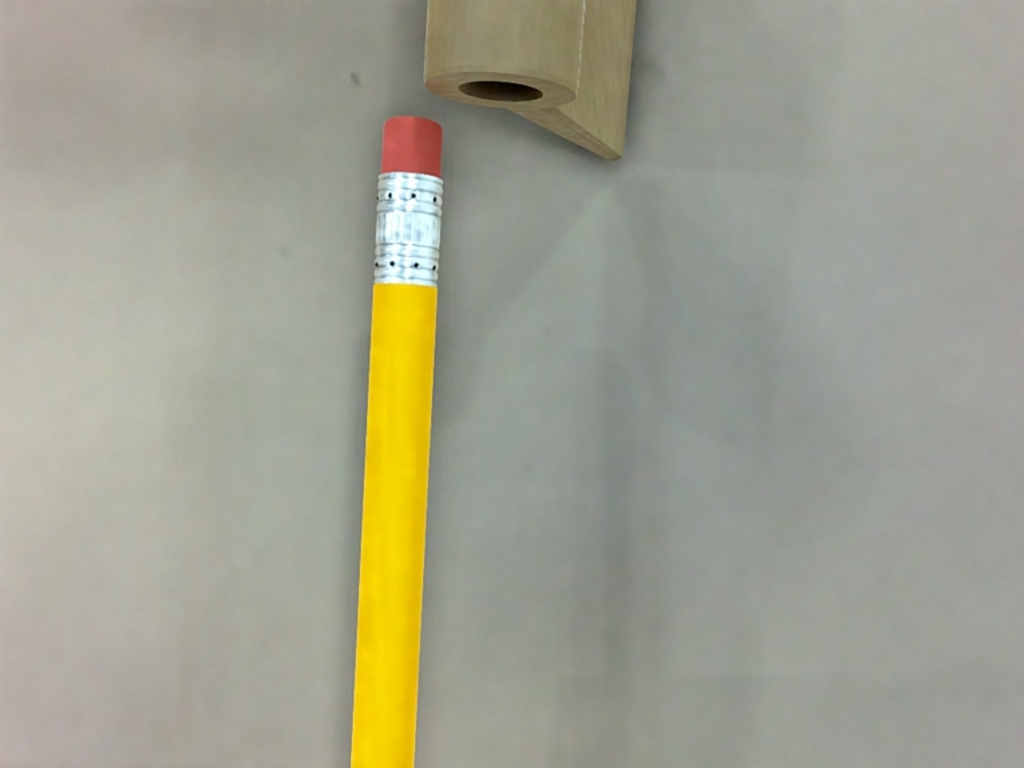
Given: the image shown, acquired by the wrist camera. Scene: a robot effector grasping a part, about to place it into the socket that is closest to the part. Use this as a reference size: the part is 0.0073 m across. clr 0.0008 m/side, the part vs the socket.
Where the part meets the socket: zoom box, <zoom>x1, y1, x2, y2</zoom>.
<zoom>240, 50, 660, 470</zoom>
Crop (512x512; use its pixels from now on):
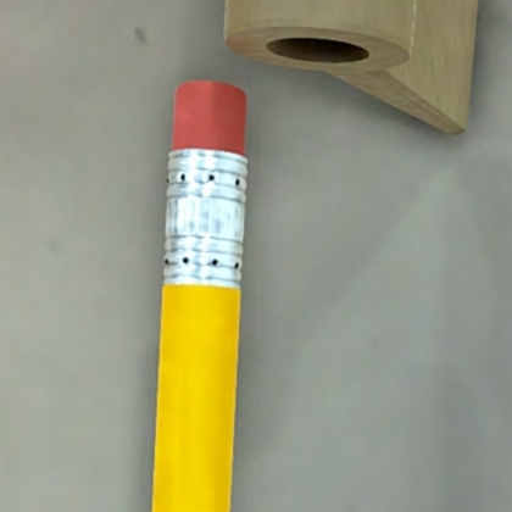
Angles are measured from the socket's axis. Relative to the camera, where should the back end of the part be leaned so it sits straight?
Away from the camera
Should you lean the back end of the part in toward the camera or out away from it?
away
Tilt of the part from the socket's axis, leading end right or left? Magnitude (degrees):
left, 1°
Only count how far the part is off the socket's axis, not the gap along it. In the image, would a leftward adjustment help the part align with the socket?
No
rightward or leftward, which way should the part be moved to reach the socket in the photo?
rightward
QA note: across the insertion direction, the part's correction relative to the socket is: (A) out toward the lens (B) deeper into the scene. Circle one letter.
A
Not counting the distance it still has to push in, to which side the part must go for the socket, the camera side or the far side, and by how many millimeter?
To the camera side, 8 mm.
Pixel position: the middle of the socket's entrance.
(317, 50)
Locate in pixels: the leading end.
(211, 89)
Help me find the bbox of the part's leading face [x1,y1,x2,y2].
[175, 78, 247, 98]
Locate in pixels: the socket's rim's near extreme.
(321, 38)
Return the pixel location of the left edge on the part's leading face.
(175, 86)
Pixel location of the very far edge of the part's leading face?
(212, 98)
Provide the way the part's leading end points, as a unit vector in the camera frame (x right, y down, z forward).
[0.05, -1.00, -0.04]
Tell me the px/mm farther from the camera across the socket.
2.7
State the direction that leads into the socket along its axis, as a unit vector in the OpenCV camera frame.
[0.07, -0.99, -0.13]
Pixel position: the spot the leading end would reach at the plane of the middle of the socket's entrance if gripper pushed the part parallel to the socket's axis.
(213, 61)
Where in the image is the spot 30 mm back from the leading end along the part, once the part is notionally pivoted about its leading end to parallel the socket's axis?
(194, 409)
